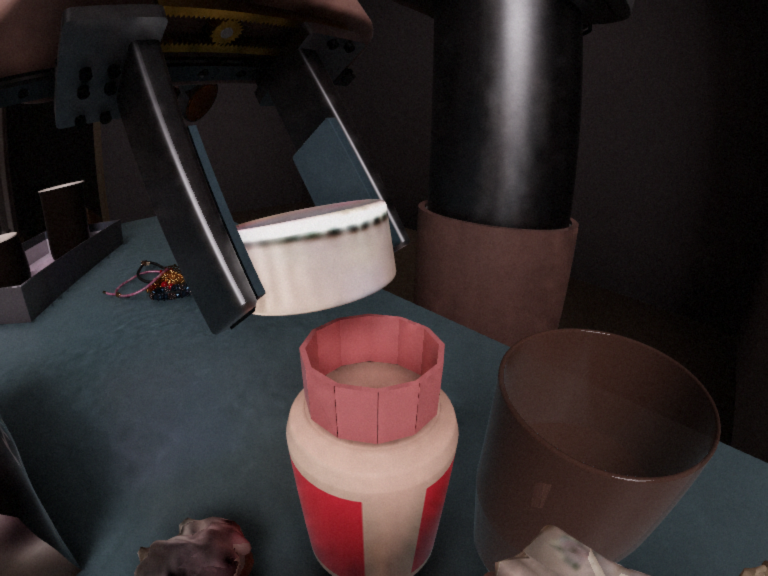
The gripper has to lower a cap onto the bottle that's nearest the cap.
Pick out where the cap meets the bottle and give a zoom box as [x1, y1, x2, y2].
[200, 110, 540, 450]
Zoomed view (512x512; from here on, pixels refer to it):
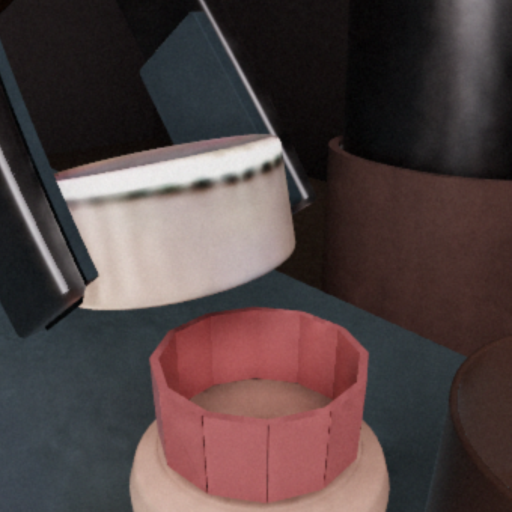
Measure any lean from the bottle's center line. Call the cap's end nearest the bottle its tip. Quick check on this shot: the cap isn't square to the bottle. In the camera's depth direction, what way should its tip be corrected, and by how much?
Away from the camera, 7°
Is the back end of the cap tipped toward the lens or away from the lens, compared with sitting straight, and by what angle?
Away from the lens, 7°
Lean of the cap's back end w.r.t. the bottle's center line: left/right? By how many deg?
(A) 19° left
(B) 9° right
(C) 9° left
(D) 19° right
C
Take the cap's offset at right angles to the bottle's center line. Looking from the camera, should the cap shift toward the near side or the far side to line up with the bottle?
Near side
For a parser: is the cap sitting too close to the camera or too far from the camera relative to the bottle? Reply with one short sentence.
It is too far from the camera.
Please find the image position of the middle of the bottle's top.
[259, 356]
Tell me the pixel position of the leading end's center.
[175, 266]
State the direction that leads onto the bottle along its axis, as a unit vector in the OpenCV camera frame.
[-0.02, 0.92, 0.38]
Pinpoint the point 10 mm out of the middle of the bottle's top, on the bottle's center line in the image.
[260, 300]
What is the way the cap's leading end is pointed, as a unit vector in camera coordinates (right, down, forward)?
[0.15, 0.95, 0.29]
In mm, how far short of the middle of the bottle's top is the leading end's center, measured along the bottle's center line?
11 mm
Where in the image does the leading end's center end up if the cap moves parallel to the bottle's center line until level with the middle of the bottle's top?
[178, 325]
